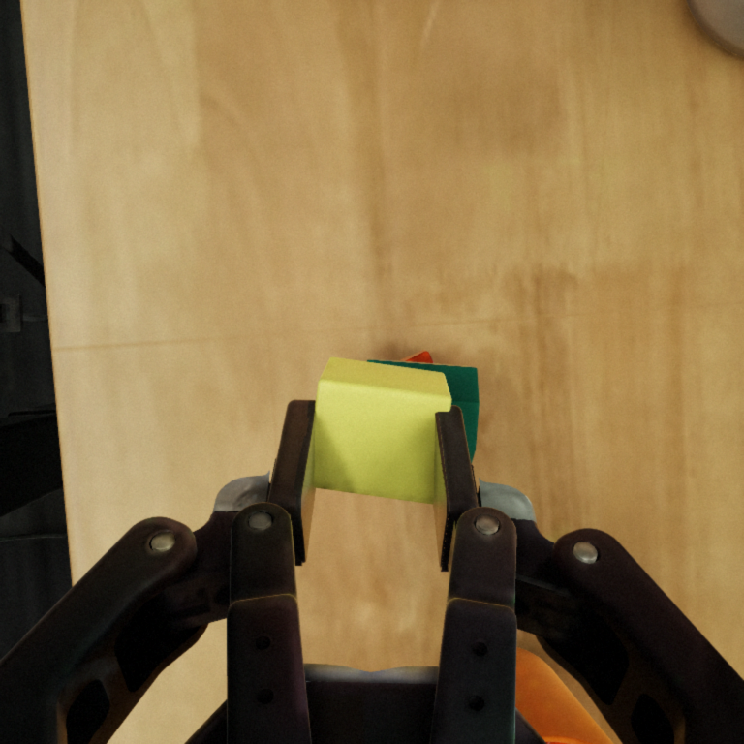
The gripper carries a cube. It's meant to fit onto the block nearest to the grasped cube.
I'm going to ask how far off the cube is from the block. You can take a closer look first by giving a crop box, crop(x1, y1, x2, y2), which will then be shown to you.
crop(210, 300, 500, 590)
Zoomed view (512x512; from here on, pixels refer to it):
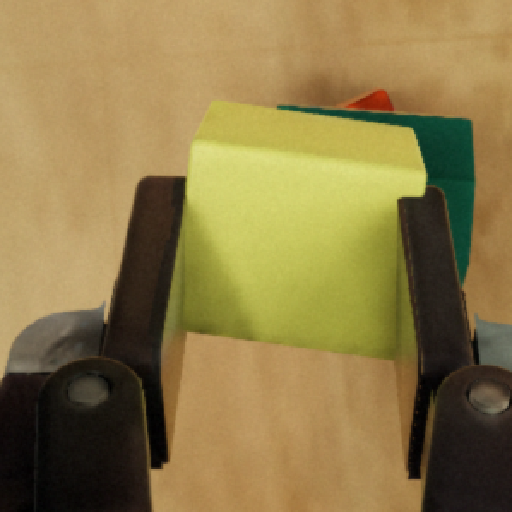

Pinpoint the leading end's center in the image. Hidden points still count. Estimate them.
(300, 202)

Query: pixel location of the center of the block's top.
(370, 216)

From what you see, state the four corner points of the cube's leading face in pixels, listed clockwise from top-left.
(211, 99), (414, 127), (388, 304), (187, 276)

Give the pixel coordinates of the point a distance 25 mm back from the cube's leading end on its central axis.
(299, 226)

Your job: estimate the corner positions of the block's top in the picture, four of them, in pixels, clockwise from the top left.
(272, 162), (477, 179), (469, 271), (264, 253)

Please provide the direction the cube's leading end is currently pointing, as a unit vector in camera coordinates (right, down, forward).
[0.01, -0.08, 1.00]

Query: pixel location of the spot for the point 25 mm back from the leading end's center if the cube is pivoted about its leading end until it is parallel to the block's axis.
(299, 221)

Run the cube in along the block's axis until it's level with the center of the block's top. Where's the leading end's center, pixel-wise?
(301, 189)

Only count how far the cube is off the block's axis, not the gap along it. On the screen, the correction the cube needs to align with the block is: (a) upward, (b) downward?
(b) downward

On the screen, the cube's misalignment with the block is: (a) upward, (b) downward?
(a) upward

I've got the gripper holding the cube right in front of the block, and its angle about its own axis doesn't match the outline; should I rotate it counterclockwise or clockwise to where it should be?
Rotate it 3.4° counterclockwise.

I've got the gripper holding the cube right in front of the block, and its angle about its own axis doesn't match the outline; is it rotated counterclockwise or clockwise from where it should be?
It's rotated 3.4° clockwise from where it should be.

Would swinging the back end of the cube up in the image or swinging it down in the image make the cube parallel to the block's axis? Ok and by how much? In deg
Up, 1.6°

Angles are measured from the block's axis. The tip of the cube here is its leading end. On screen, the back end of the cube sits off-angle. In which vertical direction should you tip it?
Up

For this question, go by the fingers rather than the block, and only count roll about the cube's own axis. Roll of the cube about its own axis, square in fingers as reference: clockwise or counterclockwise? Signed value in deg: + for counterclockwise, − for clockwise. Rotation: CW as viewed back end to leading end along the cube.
-6.7
